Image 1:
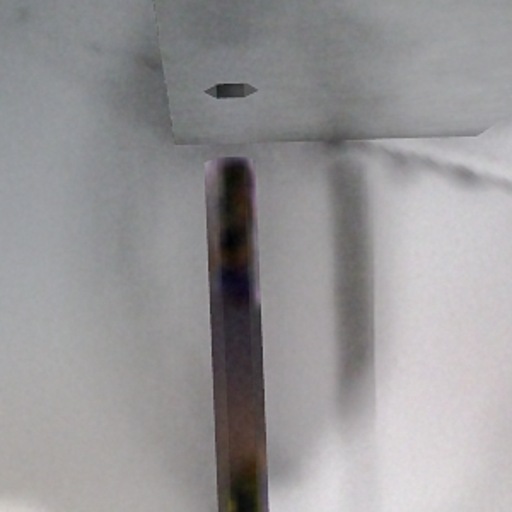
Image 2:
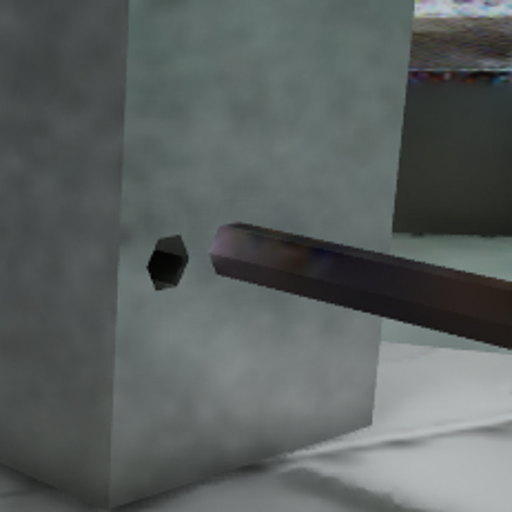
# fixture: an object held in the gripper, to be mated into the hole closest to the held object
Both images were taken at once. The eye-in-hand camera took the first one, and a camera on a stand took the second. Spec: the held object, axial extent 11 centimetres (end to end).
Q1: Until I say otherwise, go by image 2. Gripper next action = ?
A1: Shift the object 2.9 mm down in the image and 1.6 mm farther from the camera. Then push it straight in.
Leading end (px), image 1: (229, 161)
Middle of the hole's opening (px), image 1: (231, 91)
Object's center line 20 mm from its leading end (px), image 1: (236, 350)
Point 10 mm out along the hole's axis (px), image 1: (234, 182)
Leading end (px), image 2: (227, 248)
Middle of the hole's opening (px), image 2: (168, 262)
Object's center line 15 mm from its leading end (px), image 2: (352, 277)
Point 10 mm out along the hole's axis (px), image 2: (241, 282)
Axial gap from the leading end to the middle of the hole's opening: 8.3 mm
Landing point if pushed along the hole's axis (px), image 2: (165, 233)
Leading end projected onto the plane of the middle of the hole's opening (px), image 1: (227, 82)
